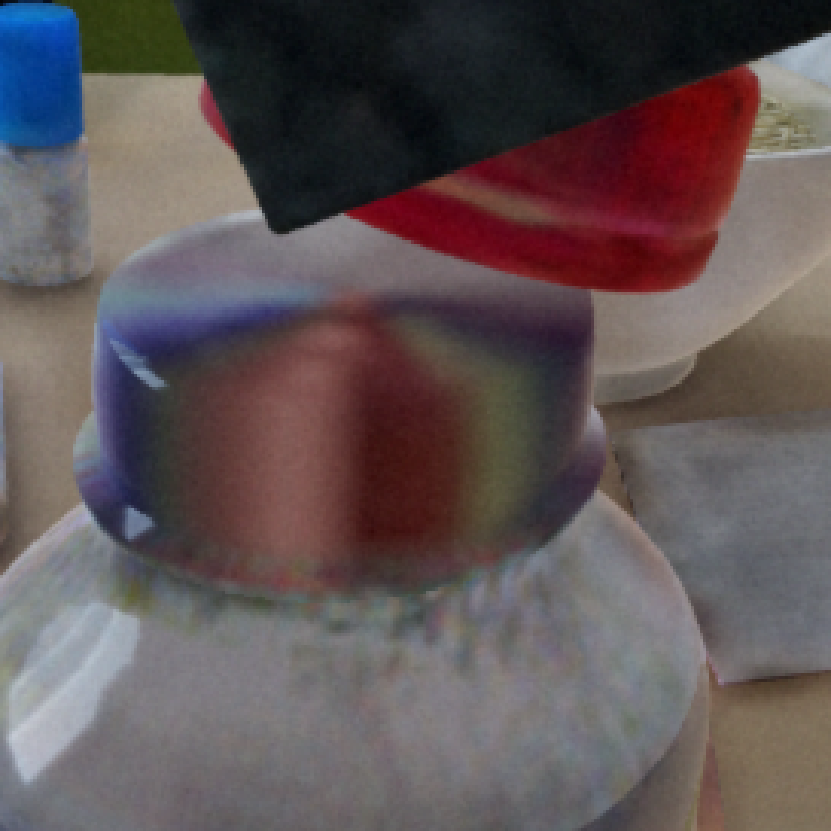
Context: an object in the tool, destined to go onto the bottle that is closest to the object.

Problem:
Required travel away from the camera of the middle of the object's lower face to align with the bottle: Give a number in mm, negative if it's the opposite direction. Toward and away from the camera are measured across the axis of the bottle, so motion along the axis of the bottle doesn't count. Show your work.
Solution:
Bottom at [461, 183], bottle at [356, 292]
Gap along the axis ≈ 6.3 mm
Pushed straight on, it lands at [457, 255]
Its miss has a component of 39.7 px farther from the camera
Scale that way ≈ 5.4 px/mm
Offset = 39.7 / 5.4 = 7.4 mm
So: -7.4
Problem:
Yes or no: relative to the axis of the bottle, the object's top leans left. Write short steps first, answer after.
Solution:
Bottom at [461, 183]
10 mm back along its center line: [504, 68]
If it were straight, that would be at [467, 64]
The difference has a component of 38.0 px right
At about 13.1 px/mm, that's 38.0 / 13.1 = 2.9 mm
Its top leans asin(2.9 / 10) = 17° that way, so its bottom points left
So: No
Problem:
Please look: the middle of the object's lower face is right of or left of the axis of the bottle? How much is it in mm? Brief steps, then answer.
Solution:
Bottom at [461, 183], bottle at [356, 292]
Gap along the axis ≈ 6.3 mm
Pushed straight on, it lands at [457, 255]
Its miss has a component of 99.6 px right
Scale that way ≈ 13.19 px/mm
Offset = 99.6 / 13.19 = 7.6 mm
So: 7.6 mm right
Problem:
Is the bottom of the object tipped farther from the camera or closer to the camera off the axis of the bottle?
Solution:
Closer
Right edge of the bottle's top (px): [595, 297]
